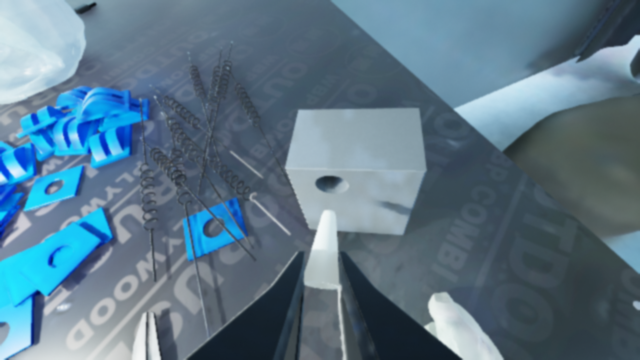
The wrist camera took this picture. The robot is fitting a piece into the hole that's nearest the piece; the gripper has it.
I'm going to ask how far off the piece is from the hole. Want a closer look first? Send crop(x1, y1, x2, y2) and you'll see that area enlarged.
crop(260, 150, 420, 310)
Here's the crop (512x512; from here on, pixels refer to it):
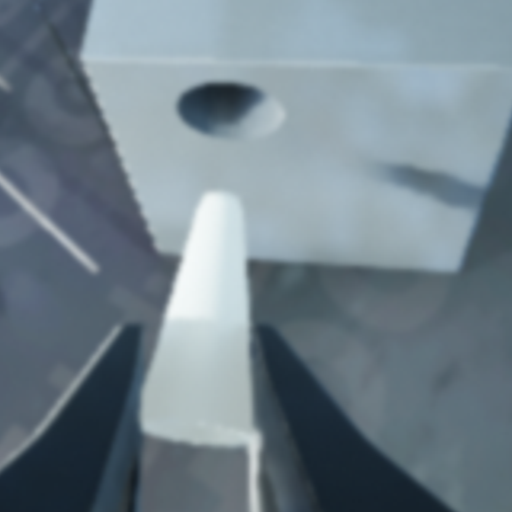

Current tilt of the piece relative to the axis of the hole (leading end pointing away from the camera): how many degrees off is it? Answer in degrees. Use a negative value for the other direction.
-2

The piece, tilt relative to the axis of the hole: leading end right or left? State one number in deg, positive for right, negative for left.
0
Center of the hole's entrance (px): (229, 112)
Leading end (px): (222, 195)
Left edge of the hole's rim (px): (176, 106)
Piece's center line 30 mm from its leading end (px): (197, 406)
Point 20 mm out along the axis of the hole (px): (216, 233)
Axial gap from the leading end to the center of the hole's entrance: 12.7 mm
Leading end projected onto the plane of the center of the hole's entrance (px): (230, 121)
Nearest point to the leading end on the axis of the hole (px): (221, 187)
